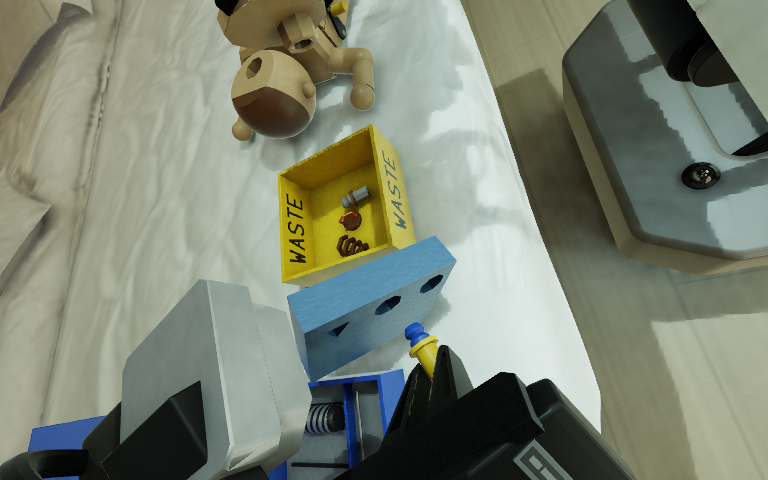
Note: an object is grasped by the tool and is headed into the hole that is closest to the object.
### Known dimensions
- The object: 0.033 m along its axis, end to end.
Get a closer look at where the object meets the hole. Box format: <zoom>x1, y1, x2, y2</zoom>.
<zoom>330, 260, 460, 390</zoom>
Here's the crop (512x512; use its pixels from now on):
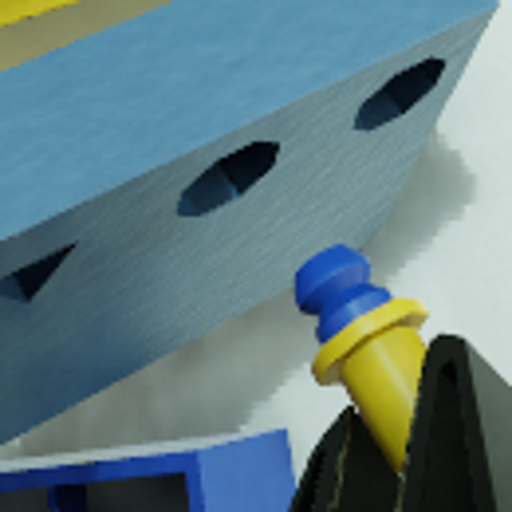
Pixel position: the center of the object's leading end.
(320, 263)
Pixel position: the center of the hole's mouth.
(228, 179)
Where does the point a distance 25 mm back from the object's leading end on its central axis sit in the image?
(408, 402)
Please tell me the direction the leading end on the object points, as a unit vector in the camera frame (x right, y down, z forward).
[-0.48, -0.68, 0.55]
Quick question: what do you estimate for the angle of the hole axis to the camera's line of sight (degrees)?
70°
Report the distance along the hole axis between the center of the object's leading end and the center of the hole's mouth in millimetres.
21 mm
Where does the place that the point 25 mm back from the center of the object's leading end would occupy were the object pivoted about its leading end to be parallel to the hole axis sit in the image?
(413, 401)
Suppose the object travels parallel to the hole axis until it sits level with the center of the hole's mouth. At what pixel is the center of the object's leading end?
(251, 161)
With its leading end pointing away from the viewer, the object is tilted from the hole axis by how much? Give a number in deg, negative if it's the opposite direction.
3
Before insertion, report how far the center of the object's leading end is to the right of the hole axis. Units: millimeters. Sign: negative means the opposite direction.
5
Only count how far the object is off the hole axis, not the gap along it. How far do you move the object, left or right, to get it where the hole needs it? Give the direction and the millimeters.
5 mm left
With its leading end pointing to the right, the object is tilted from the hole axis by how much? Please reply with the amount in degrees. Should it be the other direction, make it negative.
2
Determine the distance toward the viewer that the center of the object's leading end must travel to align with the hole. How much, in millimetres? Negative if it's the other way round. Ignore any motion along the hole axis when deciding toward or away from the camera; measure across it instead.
-1
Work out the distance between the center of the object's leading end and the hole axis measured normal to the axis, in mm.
5 mm
